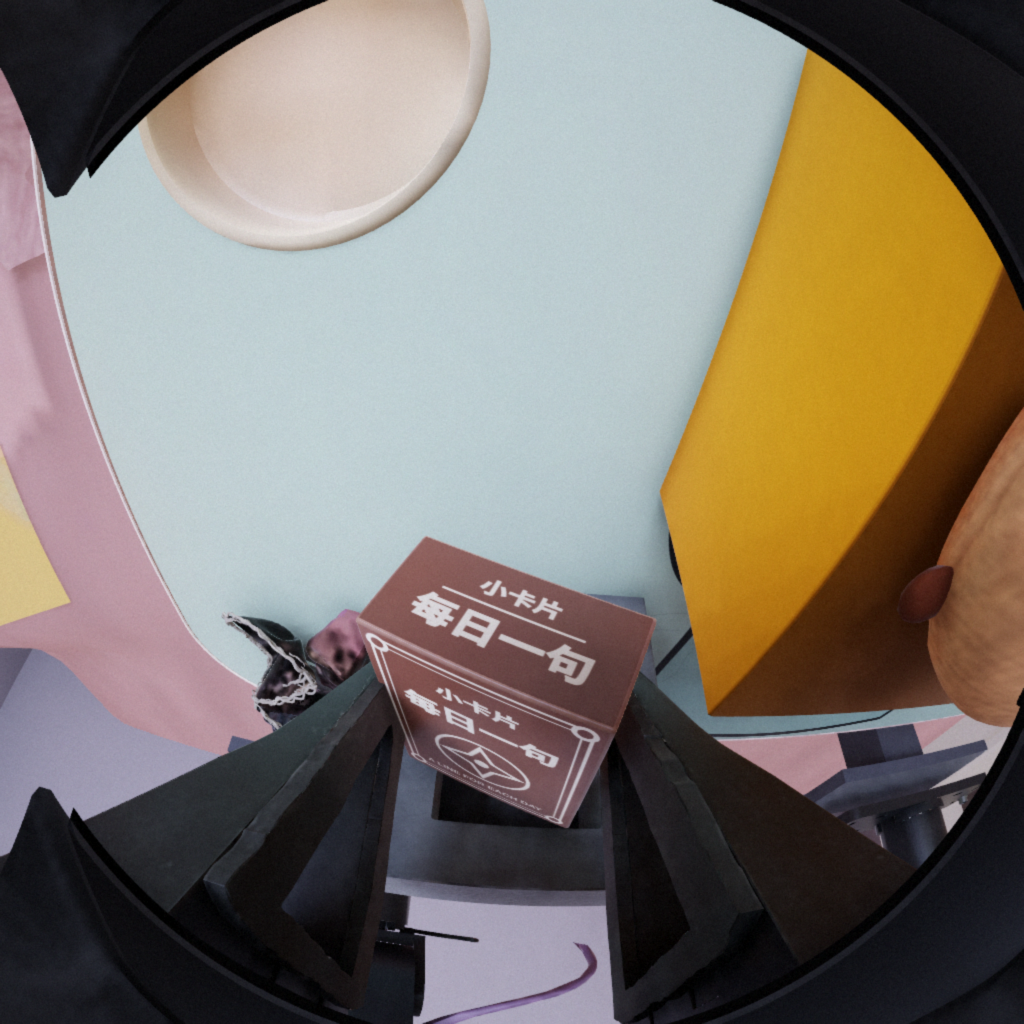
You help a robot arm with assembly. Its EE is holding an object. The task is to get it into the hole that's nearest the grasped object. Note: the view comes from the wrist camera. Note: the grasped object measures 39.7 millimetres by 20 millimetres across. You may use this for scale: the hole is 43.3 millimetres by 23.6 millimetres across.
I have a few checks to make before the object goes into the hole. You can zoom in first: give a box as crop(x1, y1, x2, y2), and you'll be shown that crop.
crop(310, 530, 670, 890)
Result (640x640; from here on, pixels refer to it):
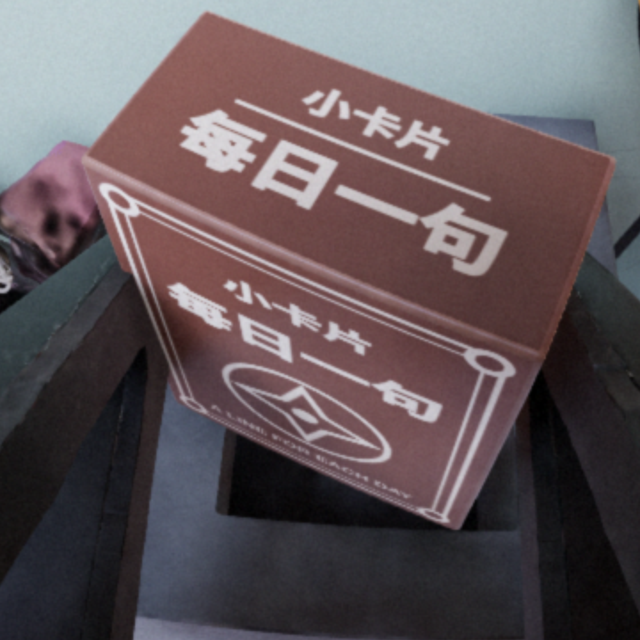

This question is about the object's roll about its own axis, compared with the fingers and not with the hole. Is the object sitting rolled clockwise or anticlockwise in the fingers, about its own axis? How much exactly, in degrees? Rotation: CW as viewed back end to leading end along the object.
Clockwise, 24°

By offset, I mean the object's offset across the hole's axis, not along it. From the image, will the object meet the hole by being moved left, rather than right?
No

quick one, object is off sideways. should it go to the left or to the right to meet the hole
to the right

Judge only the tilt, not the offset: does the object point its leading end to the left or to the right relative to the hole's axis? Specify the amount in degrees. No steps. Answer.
Right, 4°

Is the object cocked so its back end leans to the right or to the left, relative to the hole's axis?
Left

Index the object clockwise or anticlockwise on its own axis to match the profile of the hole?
Anticlockwise

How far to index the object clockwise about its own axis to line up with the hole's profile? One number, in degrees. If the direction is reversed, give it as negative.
-23

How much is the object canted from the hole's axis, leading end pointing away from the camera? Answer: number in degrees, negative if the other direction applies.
2

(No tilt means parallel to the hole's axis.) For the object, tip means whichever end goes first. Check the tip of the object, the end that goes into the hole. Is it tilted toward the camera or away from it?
Away from it
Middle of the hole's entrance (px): (371, 452)
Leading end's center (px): (345, 405)
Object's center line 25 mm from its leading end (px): (346, 324)
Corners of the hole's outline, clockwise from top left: (232, 369), (512, 388), (518, 531), (214, 513)
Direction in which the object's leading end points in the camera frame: [-0.02, 0.74, 0.67]
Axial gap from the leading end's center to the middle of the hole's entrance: 19 mm
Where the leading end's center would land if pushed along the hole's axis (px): (335, 451)
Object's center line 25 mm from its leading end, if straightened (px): (363, 322)
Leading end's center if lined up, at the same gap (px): (386, 407)
